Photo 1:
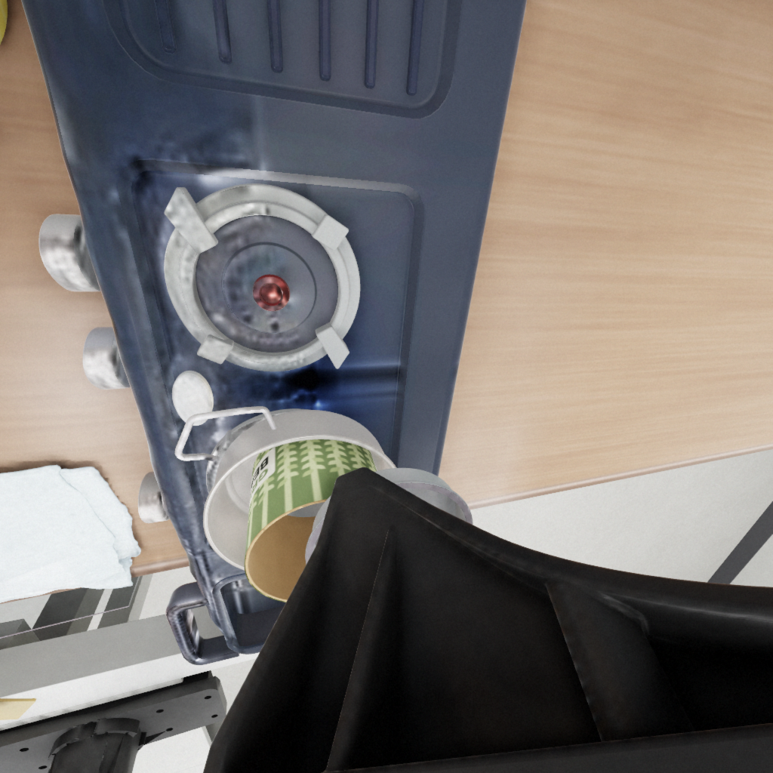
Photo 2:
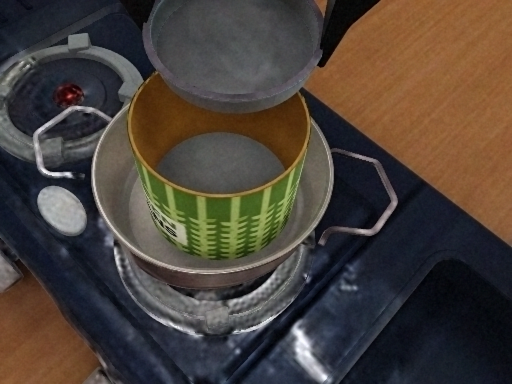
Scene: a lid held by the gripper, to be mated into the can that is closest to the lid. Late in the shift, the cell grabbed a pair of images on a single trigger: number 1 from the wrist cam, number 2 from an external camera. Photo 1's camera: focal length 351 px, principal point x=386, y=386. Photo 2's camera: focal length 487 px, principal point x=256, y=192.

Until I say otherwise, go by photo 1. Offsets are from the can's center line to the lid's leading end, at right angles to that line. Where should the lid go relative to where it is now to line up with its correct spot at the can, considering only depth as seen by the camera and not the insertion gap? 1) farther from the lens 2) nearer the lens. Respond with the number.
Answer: 1
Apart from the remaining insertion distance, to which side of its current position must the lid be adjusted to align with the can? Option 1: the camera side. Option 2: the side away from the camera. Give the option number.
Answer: 2
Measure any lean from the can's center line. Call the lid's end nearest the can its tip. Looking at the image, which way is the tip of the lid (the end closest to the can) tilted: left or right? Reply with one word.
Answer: right
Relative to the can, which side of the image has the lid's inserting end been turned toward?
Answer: Right
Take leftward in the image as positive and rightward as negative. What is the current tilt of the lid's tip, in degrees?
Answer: -4°
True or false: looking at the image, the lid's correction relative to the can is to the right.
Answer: False
